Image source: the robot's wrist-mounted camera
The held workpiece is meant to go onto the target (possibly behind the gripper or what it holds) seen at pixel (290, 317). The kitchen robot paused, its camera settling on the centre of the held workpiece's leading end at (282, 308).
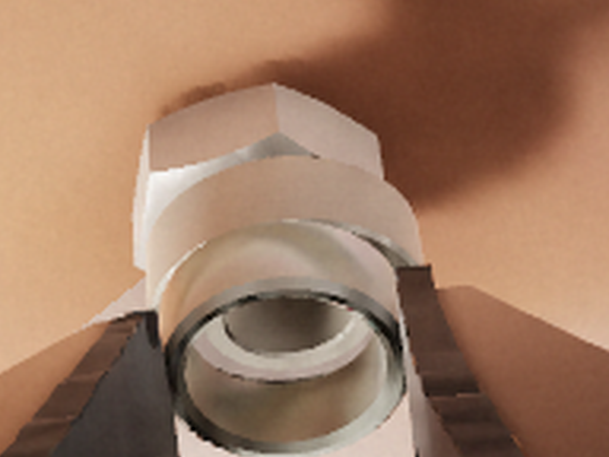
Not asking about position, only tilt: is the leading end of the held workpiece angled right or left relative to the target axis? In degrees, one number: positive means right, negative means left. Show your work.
Leading end at (282, 308)
10 mm back along its center line: (288, 409)
If it were straight, that would be at (291, 422)
The difference has a component of 1.8 px left
At about 14.69 px/mm, that's 1.8 / 14.69 = 0.1 mm
Its back end leans asin(0.1 / 10) = 1° that way, so its leading end points right
Answer: 1

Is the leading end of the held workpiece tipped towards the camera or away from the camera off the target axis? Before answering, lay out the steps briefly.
If it were straight, the held workpiece would be seen about 51° from end-on
It's seen about 43° from end-on
Its back end leans 51 - 43 = 8° towards the camera, so its leading end points away from the camera
Answer: Away

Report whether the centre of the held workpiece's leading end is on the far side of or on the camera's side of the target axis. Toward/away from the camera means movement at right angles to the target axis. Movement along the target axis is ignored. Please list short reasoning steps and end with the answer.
Leading end at (282, 308), target at (290, 317)
Gap along the axis ≈ 5.7 mm
Pushed straight on, it lands at (276, 247)
Its miss has a component of 71.0 px towards the camera
Scale that way ≈ 8.57 px/mm
Offset = 71.0 / 8.57 = 8.3 mm
Answer: Camera's side
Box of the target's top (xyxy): [150, 224, 430, 403]
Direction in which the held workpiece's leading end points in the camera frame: [-0.06, -0.57, 0.82]
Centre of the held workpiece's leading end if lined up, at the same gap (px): (295, 377)
